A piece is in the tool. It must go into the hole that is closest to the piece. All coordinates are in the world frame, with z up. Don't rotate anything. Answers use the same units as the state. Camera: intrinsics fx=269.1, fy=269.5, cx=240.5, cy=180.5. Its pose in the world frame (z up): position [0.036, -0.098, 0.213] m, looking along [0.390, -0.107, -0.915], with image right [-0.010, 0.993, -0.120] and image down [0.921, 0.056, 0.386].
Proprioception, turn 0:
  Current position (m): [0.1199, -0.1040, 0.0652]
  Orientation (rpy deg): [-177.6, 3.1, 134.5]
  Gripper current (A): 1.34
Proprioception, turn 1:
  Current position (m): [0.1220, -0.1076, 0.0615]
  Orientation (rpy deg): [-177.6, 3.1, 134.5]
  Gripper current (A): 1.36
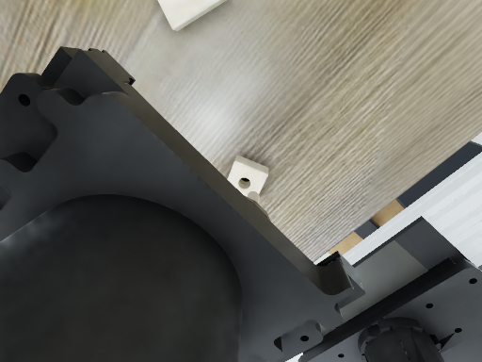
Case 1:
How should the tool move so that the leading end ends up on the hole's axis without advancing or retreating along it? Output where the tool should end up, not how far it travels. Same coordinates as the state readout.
[0.1227, -0.1166, 0.0615]
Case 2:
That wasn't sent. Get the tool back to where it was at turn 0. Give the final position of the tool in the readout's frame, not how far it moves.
[0.1199, -0.1040, 0.0652]
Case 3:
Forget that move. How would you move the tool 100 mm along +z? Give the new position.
[0.1220, -0.1076, 0.1615]
